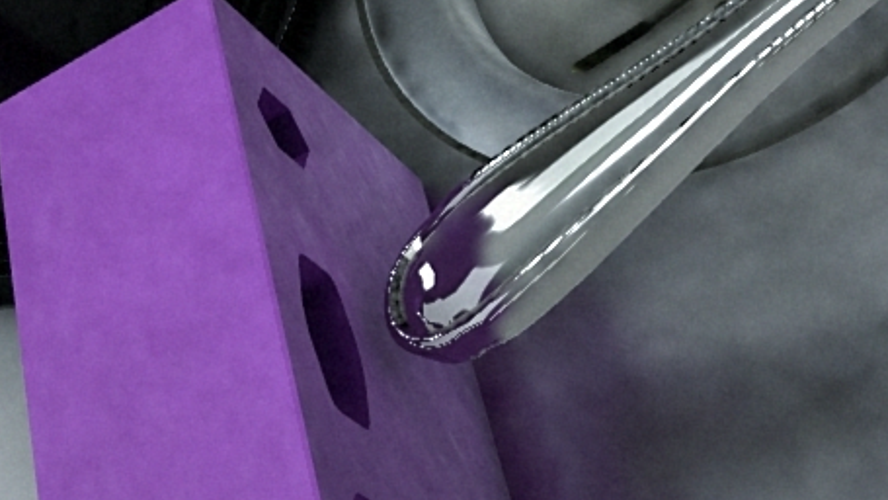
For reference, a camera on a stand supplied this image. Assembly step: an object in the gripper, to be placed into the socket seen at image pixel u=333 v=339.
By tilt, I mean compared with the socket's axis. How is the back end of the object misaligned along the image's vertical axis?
Tilted up
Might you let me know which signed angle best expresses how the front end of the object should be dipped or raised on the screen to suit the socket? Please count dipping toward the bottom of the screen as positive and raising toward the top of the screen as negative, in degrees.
-8.8°
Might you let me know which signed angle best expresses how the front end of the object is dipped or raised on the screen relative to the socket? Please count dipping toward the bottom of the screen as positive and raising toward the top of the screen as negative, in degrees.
+8.8°
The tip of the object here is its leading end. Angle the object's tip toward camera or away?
toward
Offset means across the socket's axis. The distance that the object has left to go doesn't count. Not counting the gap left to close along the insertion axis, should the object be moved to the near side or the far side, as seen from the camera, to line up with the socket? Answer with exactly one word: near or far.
near
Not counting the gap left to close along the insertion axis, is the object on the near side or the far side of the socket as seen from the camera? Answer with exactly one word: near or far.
far
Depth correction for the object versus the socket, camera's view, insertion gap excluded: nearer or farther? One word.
nearer
